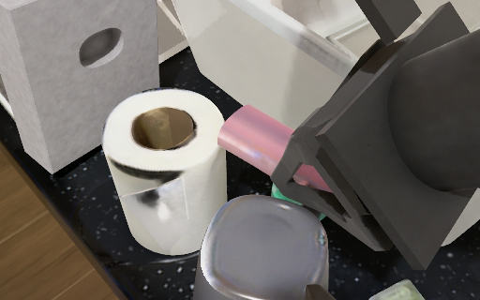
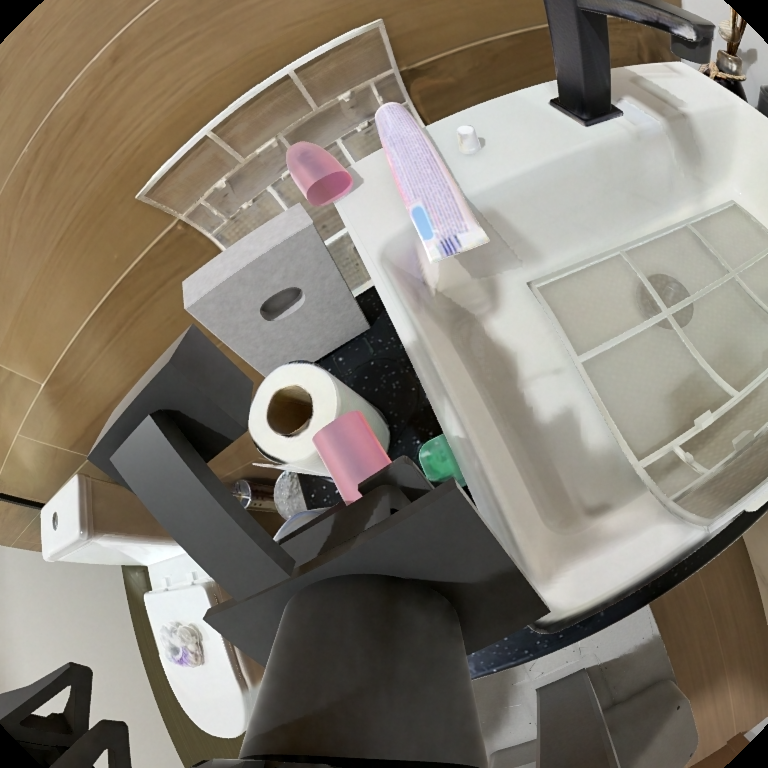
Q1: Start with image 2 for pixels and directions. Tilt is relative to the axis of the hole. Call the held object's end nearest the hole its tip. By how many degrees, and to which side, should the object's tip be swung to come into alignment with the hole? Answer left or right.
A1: 4 degrees, right

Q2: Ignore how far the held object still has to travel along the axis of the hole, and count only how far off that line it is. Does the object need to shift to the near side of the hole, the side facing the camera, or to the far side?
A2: far

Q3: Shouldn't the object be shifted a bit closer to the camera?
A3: No

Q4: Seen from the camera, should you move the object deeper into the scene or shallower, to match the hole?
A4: Deeper
